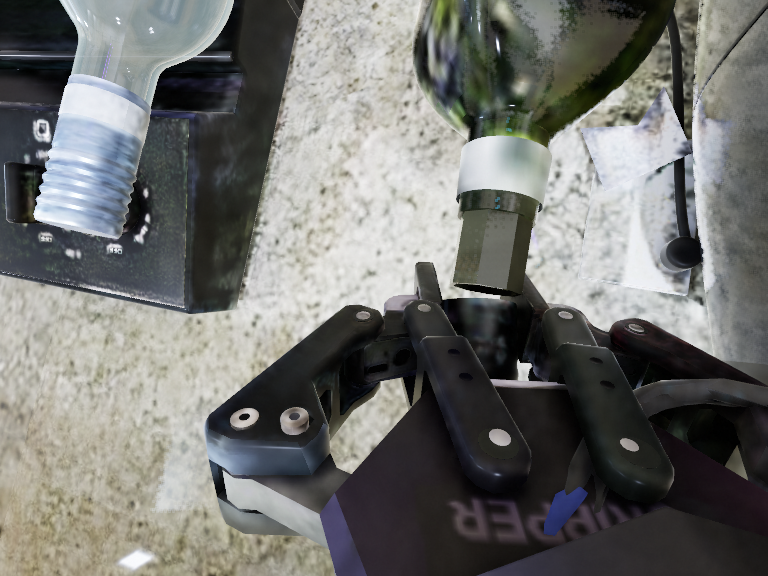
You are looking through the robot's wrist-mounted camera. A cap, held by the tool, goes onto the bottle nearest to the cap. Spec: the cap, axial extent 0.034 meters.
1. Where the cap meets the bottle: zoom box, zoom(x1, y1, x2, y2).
zoom(400, 260, 530, 390)
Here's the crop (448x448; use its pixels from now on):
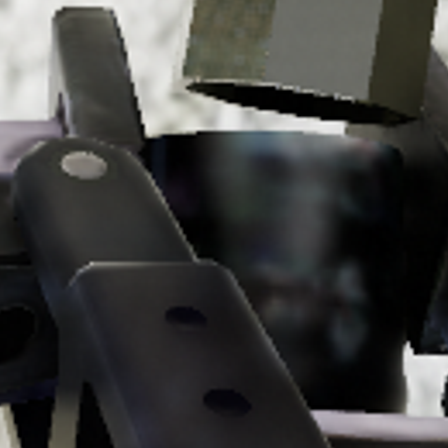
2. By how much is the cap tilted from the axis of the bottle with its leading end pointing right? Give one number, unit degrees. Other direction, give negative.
-9.3
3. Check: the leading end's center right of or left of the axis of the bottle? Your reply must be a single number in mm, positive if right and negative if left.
-3
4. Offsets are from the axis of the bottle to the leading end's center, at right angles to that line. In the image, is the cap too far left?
Yes
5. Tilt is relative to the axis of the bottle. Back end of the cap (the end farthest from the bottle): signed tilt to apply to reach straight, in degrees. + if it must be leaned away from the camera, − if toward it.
5.1°
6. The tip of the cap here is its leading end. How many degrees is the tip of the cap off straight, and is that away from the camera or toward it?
5.1°, away from the camera
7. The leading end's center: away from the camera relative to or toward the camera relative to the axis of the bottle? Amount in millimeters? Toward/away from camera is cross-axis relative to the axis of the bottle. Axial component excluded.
Can't tell exactly from this view: somewhere between 1 mm away and 14 mm away. I'd look again from closer, or from another side.
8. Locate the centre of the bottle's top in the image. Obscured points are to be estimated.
(290, 103)
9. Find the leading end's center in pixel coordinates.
(254, 155)
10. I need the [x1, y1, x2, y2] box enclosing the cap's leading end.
[111, 129, 401, 177]
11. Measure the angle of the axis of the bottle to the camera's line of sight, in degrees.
83.1
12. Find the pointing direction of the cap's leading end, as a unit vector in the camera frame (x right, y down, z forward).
[0.04, -0.98, 0.20]
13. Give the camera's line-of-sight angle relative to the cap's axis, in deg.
80.3
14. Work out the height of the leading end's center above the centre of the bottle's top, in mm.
5
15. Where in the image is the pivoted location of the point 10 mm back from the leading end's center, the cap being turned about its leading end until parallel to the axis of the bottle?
(239, 246)
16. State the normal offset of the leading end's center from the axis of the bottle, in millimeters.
9
